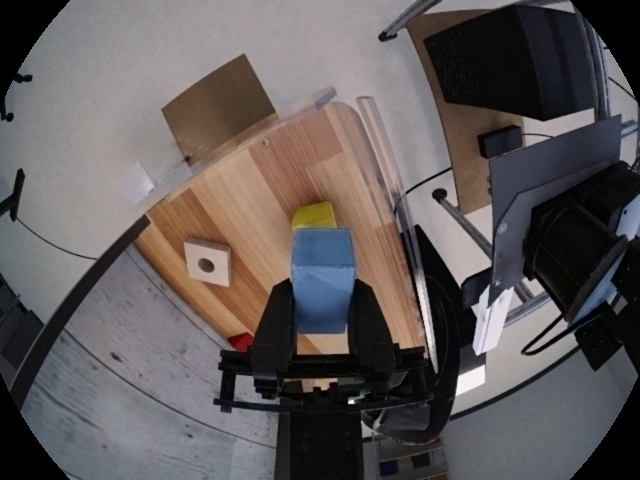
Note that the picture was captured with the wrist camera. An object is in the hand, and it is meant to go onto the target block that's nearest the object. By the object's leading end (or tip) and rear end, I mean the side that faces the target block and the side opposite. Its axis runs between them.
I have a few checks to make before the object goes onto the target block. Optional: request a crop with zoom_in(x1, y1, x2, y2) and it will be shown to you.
zoom_in(200, 160, 410, 370)
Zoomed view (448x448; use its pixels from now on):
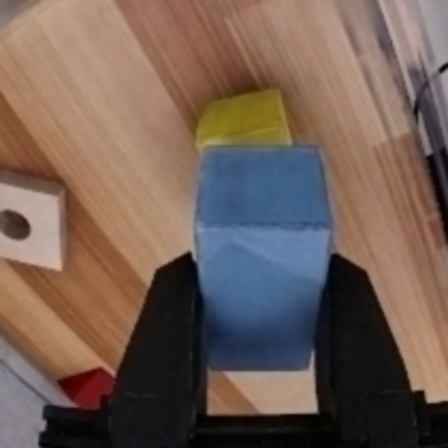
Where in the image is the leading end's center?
[259, 229]
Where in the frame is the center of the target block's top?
[260, 207]
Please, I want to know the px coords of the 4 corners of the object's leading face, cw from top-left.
[202, 142], [320, 143], [302, 294], [213, 294]
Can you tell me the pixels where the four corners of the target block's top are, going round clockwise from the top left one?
[192, 141], [283, 121], [316, 261], [241, 275]
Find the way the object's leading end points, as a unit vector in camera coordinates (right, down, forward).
[-0.01, -0.62, 0.78]
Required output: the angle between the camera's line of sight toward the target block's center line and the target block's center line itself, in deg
37°
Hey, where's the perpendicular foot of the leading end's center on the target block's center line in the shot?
[261, 261]
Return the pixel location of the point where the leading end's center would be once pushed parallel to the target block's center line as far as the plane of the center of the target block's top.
[258, 176]
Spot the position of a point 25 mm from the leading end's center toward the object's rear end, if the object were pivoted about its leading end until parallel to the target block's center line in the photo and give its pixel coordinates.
[261, 294]
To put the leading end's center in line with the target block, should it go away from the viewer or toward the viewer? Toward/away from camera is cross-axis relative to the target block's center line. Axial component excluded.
away
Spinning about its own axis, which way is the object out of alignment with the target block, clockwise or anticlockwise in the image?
It's out clockwise.
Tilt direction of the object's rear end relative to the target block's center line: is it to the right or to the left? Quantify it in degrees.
0°
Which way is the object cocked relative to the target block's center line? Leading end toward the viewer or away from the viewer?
toward
